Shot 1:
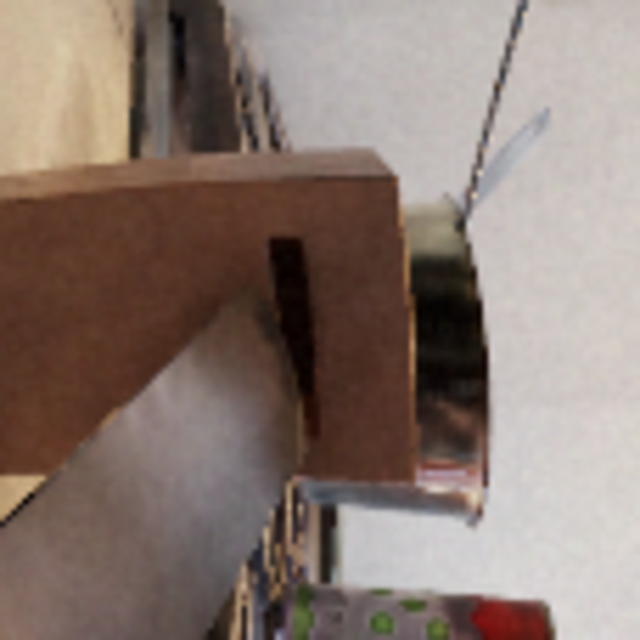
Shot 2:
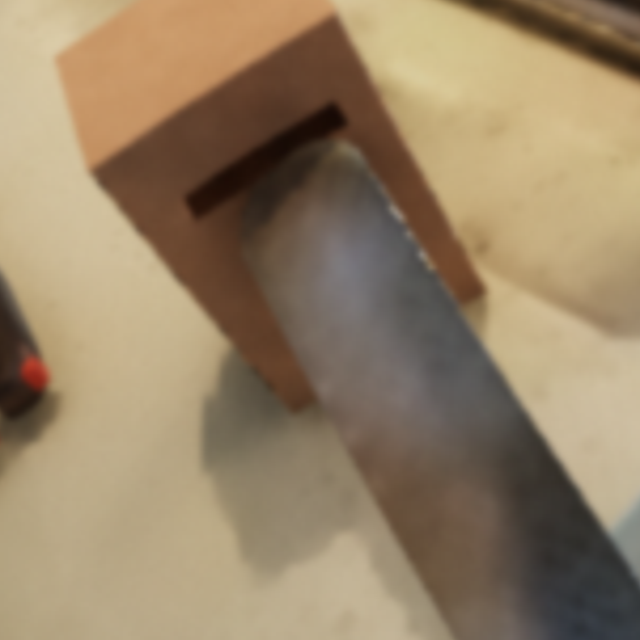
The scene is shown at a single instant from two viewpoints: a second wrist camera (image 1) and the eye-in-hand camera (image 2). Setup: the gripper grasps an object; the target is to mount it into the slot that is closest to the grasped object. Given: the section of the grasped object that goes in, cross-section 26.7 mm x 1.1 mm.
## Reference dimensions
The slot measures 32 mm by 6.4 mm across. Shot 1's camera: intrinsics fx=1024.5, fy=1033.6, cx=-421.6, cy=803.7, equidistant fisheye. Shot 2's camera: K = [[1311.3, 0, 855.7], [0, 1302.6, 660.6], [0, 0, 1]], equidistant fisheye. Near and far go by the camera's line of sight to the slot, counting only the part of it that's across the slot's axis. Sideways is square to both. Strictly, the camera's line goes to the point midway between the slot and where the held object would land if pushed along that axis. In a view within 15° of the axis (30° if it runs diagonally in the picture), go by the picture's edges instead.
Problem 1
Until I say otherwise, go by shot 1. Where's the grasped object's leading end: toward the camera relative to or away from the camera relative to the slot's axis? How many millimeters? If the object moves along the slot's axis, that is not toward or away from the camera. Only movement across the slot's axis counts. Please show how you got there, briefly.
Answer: Shot 1: leading end at (286, 353), slot at (295, 340)
Shot 2: leading end at (277, 166), slot at (262, 160)
Let g be the gap along the axis, d the offset away from shot 1's camera, and s the offset to the right in shot 1
s ≈ -1.5 mm
In shot 1 it looks 2.2 mm out along the axis: 0.27 g + 0.96 d + 0.02 s = 2.2
In shot 2 it looks 2.1 mm out along the axis: 0.61 g - 0.02 d - 0.79 s = 2.1
Solving: g = 1.6 mm, d = 1.9 mm
=> Away, 1.9 mm
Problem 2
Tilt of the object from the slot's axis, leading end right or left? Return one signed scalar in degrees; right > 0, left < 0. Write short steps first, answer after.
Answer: Leading end at (286, 353)
50 mm back along its center line: (201, 485)
If it were straight, that would be at (284, 481)
The difference has a component of 83.1 px left
At about 8.46 px/mm, that's 83.1 / 8.46 = 9.8 mm
Its rear end leans asin(9.8 / 50) = 11° that way, so its leading end points right
=> 11
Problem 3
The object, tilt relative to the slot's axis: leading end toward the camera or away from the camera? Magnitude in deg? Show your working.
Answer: Leading end at (286, 353)
50 mm back along its center line: (201, 485)
If it were straight, that would be at (284, 481)
The difference has a component of 17.1 px away from the camera
At about 8.24 px/mm, that's 17.1 / 8.24 = 2.1 mm
Its rear end leans asin(2.1 / 50) = 2° that way, so its leading end points toward the camera
=> Toward, 2 degrees
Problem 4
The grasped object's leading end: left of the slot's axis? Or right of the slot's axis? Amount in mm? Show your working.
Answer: Leading end at (286, 353), slot at (295, 340)
Gap along the axis ≈ 1.7 mm
Pushed straight in, it lands at (286, 350)
Its miss has a component of 9.1 px left
Scale that way ≈ 6.22 px/mm
Offset = 9.1 / 6.22 = 1.5 mm
=> Left, 1.5 mm
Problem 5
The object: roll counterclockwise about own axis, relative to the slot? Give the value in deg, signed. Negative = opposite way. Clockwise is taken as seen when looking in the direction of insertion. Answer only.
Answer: 14
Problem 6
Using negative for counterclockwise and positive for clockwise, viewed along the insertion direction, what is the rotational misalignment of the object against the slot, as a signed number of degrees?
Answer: -14°
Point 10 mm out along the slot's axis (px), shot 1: (296, 358)
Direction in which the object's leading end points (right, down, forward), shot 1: [0.69, -0.61, 0.39]
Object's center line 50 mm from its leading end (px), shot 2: (403, 375)
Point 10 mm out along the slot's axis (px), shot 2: (278, 192)
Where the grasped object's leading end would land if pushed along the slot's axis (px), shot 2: (275, 161)
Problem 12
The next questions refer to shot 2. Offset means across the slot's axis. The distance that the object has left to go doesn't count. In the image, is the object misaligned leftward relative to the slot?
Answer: No
